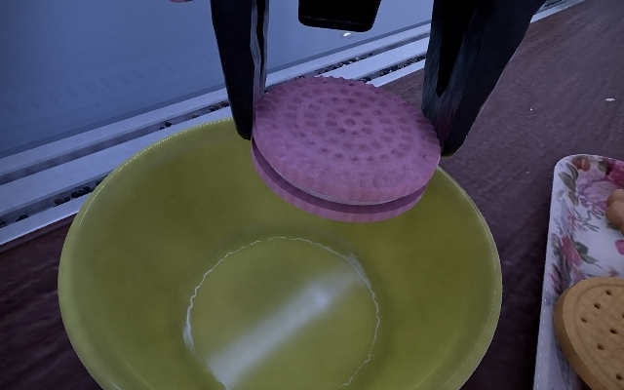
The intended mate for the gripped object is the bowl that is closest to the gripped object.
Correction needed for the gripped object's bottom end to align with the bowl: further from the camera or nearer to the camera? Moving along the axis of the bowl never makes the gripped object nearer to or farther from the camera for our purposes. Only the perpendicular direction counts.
nearer
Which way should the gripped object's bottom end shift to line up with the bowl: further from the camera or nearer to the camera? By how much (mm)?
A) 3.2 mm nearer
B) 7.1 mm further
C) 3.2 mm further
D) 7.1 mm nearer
D
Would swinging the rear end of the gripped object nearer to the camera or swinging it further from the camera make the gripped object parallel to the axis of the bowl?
further
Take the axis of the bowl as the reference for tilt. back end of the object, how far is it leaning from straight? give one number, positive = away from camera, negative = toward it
-2.8°
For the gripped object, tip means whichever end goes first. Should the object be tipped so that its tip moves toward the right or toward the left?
Its tip should move toward the right.
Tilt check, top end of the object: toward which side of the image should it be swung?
Left
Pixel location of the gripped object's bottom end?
(339,157)
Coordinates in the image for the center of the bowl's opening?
(289,216)
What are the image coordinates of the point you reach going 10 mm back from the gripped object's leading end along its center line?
(348,127)
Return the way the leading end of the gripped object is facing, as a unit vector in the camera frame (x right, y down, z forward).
[-0.16, 0.70, 0.69]
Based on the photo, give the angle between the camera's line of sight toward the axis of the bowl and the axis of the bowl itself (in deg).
45.2°
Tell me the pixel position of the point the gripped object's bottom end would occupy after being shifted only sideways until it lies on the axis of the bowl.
(292,169)
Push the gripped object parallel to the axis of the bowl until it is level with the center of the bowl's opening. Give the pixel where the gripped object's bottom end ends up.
(333,204)
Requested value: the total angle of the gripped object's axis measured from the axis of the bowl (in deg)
5.9°
